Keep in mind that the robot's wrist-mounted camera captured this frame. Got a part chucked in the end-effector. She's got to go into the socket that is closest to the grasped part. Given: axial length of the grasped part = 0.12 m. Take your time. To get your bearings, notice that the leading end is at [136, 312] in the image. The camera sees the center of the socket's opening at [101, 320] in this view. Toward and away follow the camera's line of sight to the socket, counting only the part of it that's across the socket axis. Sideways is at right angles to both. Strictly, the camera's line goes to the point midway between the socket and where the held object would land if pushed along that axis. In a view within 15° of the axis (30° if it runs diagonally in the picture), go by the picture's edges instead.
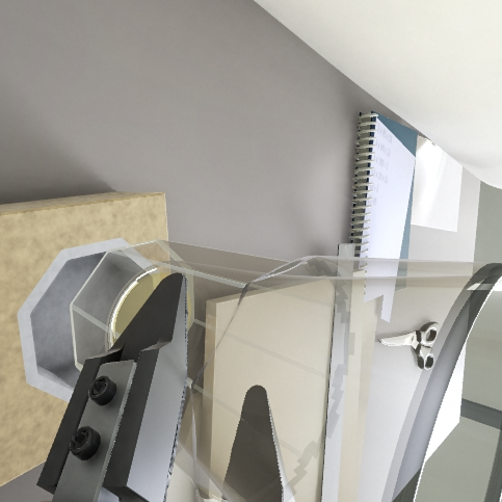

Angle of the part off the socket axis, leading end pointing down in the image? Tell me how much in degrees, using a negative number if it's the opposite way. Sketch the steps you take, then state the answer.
Leading end at [136, 312]
50 mm back along its center line: [223, 354]
If it were straight, that would be at [226, 345]
The difference has a component of 9.4 px down in the image
At about 3.13 px/mm, that's 9.4 / 3.13 = 3.0 mm
Its rear end leans asin(3.0 / 50) = 3° that way, so its leading end points up in the image
=> -3
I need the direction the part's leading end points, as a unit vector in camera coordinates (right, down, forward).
[-0.67, -0.13, 0.74]
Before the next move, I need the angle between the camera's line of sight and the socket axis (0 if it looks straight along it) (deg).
35°
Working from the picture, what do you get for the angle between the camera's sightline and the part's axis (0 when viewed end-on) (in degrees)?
39°
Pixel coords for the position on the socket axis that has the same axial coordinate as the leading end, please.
[132, 334]
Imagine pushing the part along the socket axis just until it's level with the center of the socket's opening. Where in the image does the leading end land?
[105, 300]
